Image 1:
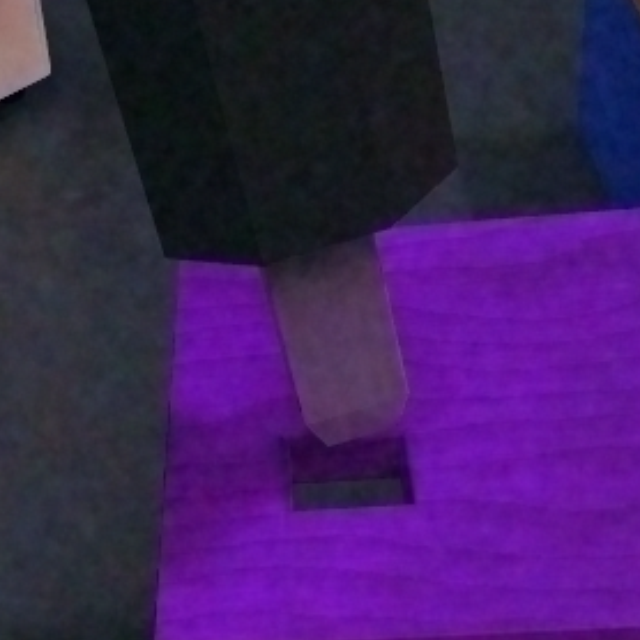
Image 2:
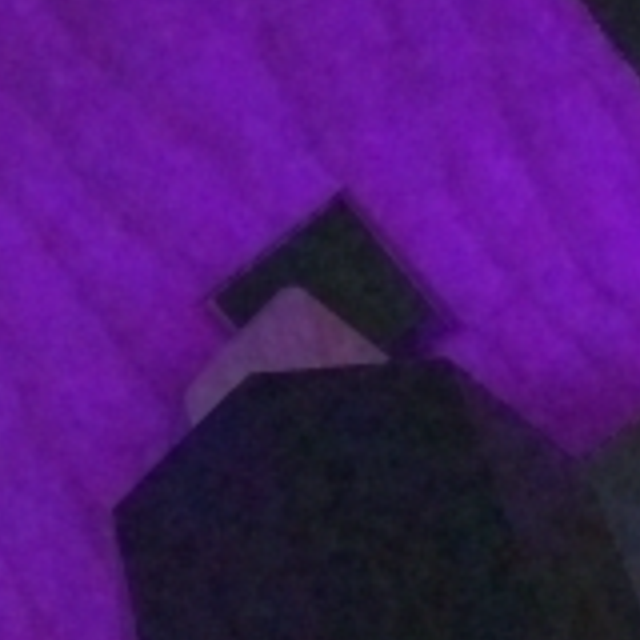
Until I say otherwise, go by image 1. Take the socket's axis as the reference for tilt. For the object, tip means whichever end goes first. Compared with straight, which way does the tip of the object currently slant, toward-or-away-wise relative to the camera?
Toward the camera
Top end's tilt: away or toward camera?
away
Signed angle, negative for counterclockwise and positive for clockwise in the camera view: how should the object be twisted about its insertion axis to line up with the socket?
9°
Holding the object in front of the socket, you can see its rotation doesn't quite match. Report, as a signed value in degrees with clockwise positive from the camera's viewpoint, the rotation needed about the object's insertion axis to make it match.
+9 degrees
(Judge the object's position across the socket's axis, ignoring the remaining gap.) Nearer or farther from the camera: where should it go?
nearer
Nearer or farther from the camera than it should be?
farther
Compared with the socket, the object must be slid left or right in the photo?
Left
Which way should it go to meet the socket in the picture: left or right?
Left
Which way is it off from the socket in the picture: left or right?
Right
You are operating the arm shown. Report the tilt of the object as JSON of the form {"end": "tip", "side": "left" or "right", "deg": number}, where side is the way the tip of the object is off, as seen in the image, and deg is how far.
{"end": "tip", "side": "right", "deg": 10}
